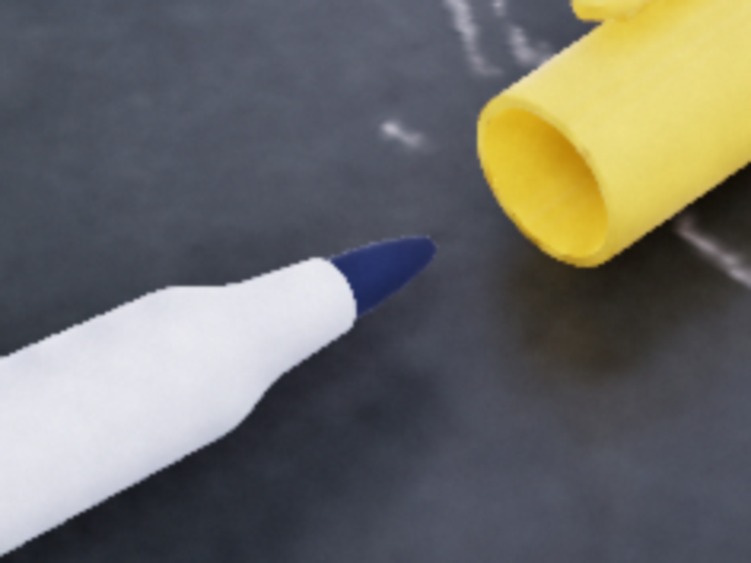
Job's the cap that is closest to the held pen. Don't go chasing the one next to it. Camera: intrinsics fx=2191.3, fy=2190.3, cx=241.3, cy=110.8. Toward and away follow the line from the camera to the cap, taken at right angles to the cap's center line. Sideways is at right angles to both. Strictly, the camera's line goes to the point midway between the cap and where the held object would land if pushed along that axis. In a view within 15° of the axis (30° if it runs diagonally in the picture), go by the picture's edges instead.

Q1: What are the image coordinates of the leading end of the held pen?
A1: (433,244)
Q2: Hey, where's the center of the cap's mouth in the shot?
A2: (544,183)
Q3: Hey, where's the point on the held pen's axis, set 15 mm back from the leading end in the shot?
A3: (220,348)
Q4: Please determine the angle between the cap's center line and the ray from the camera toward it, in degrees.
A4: 58
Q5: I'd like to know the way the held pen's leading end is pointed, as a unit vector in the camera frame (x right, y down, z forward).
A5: [0.77, -0.32, 0.56]
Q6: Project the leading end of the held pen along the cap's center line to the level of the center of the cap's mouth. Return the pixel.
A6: (521,184)
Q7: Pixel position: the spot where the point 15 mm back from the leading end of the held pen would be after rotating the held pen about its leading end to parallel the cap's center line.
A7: (221,389)
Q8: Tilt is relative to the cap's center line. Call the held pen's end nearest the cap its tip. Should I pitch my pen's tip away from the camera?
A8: No.
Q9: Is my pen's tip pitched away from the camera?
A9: Yes.
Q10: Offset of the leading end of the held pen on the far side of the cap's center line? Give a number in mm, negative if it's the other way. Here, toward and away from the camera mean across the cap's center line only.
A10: 2
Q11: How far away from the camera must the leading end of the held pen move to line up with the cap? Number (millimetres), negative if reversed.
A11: -2
